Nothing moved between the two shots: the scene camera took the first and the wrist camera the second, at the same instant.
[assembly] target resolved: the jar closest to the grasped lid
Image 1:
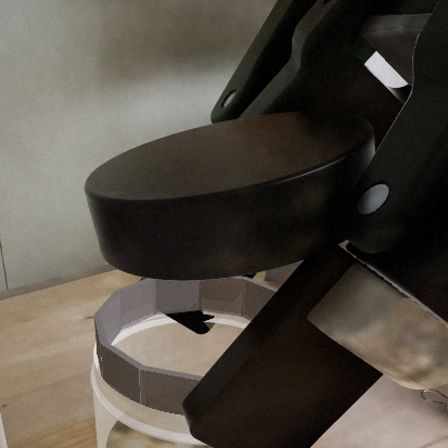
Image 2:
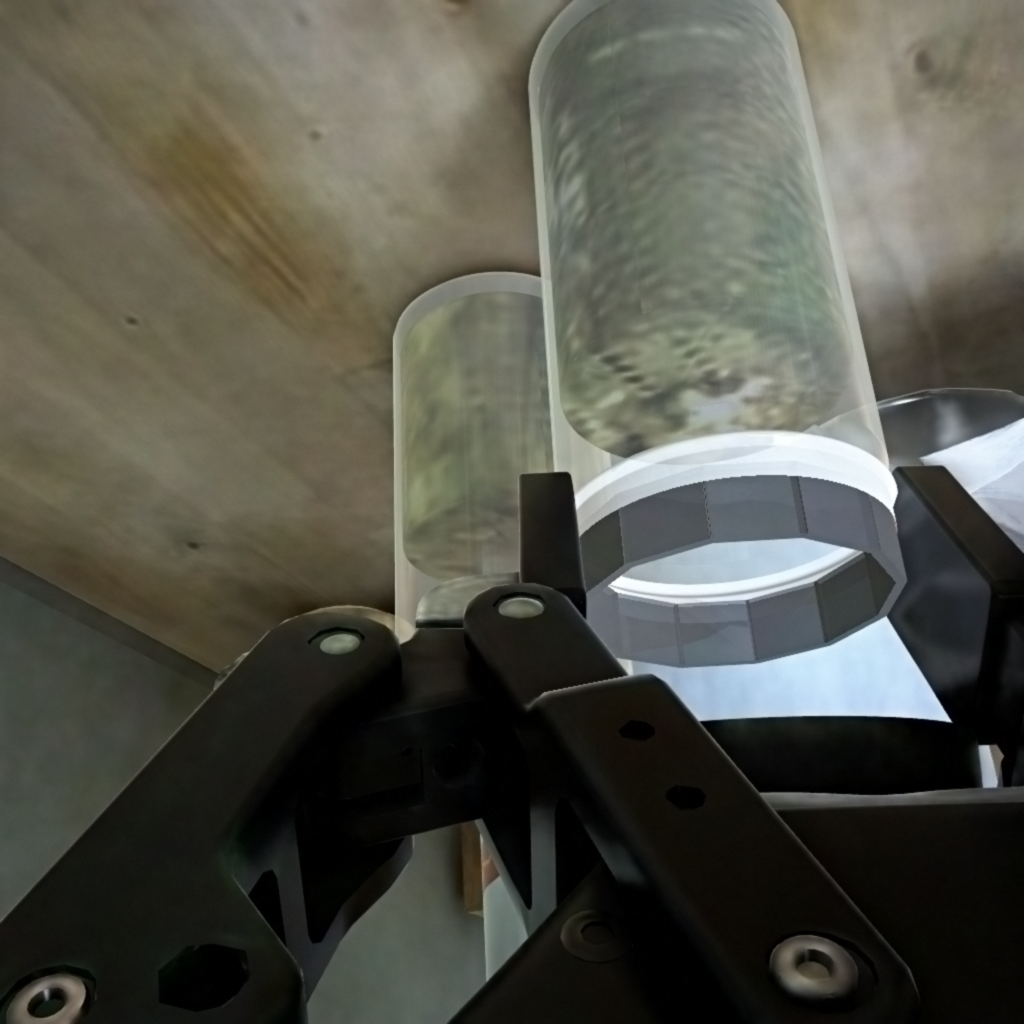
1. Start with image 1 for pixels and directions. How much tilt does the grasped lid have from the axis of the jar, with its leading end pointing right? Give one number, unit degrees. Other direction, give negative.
11
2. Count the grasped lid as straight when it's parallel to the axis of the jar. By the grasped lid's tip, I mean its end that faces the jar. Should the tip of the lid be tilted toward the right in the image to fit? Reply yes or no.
no
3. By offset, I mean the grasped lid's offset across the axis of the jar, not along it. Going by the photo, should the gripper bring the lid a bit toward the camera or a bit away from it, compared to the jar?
A bit toward the camera, 2.2 mm.
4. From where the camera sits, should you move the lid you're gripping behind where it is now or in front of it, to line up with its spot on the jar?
In front
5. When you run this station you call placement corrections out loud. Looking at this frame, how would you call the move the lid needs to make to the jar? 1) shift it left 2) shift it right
1
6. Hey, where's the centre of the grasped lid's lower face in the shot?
(229, 218)
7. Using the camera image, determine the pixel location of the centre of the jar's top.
(201, 315)
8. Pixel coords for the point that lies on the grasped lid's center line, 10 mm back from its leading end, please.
(221, 167)
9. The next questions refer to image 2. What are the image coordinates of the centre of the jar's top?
(736, 609)
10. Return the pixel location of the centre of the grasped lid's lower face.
(760, 743)
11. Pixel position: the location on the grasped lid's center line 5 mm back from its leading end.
(763, 784)
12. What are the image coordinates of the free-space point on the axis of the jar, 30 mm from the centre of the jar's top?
(772, 832)
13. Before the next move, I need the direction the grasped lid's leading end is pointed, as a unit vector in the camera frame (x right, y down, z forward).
[-0.02, -0.96, 0.30]
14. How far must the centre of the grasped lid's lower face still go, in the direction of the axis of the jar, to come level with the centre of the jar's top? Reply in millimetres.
20.2 mm
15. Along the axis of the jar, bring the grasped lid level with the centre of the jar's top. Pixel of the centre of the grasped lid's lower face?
(736, 594)
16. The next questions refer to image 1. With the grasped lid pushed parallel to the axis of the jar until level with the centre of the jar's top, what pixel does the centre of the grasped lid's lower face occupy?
(223, 311)
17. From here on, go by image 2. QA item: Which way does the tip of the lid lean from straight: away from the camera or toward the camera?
The tip leans 11° toward the camera.
